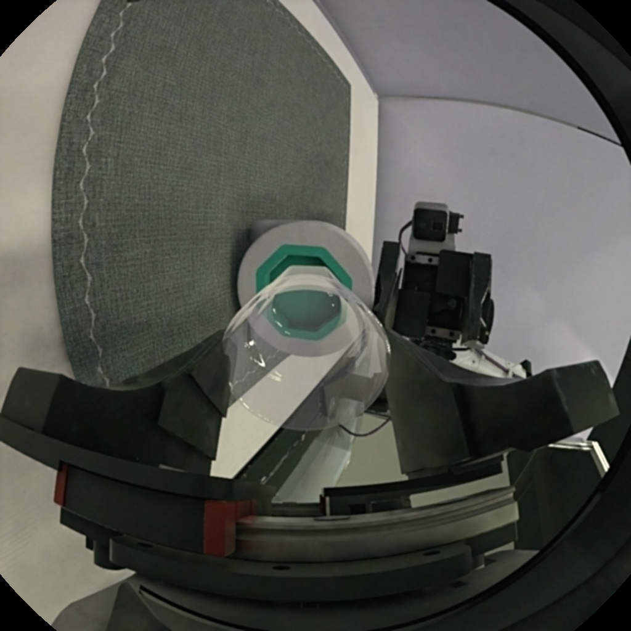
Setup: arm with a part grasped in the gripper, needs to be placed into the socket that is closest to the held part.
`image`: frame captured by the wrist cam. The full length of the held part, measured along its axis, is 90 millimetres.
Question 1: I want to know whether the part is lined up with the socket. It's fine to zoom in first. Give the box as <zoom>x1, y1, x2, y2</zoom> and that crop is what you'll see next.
<zoom>180, 200, 400, 420</zoom>
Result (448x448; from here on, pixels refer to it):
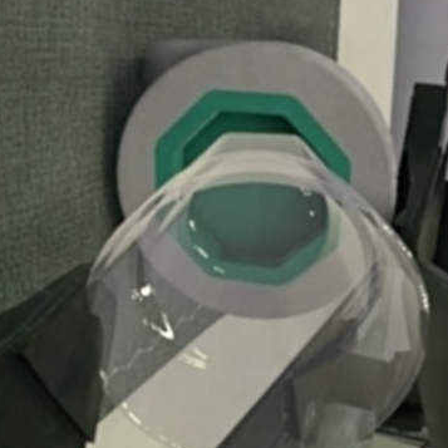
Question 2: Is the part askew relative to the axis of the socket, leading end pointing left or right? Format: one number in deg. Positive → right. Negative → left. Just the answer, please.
-13
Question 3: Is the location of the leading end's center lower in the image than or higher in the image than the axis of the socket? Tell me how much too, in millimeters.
0.1 mm lower
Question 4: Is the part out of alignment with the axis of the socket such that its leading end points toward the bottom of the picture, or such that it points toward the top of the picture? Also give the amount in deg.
0°
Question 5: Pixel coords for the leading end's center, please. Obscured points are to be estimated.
[258, 214]
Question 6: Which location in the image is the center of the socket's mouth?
[247, 191]
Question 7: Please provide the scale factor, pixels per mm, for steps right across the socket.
2.3
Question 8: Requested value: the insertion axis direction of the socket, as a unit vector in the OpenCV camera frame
[0.20, -0.36, 0.91]
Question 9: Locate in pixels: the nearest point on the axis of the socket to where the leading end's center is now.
[230, 212]
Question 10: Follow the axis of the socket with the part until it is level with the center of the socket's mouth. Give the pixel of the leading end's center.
[273, 193]
